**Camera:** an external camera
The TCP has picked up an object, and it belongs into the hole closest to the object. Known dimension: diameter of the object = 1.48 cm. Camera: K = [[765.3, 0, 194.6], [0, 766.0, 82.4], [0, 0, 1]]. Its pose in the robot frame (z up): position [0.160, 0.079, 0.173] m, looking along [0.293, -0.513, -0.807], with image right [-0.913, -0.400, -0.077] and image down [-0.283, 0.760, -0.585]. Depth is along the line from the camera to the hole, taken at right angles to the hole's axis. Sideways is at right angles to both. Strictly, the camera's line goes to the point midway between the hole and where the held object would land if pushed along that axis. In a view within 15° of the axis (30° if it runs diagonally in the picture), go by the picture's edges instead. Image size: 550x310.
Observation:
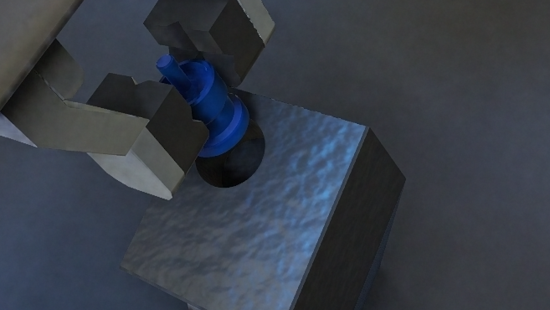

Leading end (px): (218, 128)
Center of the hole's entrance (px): (229, 150)
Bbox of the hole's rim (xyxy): [195, 115, 264, 187]
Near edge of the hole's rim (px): (254, 173)
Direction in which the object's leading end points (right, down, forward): [0.47, 0.61, 0.63]
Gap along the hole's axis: 3.3 mm
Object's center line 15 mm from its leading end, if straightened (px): (185, 99)
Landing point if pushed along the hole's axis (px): (224, 134)

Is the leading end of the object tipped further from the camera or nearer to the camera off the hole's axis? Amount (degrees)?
12° nearer

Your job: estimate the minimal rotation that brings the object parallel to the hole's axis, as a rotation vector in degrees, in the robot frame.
[-11, -7, 5]

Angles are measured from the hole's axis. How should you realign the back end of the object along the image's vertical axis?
Tilt it down

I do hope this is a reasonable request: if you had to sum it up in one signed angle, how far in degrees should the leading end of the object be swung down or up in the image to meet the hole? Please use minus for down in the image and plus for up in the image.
+8°

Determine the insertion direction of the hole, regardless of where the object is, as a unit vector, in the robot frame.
[-0.30, -0.26, -0.92]

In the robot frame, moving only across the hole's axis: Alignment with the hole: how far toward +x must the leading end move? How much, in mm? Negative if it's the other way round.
-2.3

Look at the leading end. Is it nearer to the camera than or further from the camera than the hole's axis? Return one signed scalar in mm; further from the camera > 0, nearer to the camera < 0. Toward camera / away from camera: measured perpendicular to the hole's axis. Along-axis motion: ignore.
3.5

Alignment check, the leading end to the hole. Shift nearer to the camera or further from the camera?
Nearer
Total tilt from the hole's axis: 14°
